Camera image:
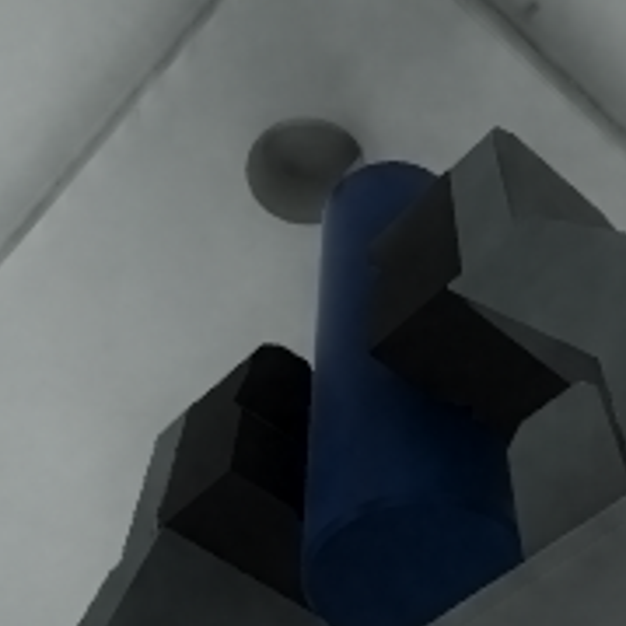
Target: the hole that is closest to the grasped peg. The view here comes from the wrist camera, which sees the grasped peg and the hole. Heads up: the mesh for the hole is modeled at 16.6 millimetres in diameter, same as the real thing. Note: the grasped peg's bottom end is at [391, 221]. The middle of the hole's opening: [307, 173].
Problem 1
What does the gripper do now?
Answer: Shift the grasped peg 11 mm to the left and 5 mm further from the camera. Then push it straight in.
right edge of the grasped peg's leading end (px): [460, 222]
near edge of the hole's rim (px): [306, 117]
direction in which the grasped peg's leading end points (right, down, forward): [-0.01, -0.47, 0.88]
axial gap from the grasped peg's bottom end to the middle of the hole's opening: 21 mm
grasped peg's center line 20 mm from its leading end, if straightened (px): [398, 325]
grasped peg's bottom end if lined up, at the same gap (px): [298, 253]
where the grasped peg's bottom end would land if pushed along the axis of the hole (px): [385, 144]
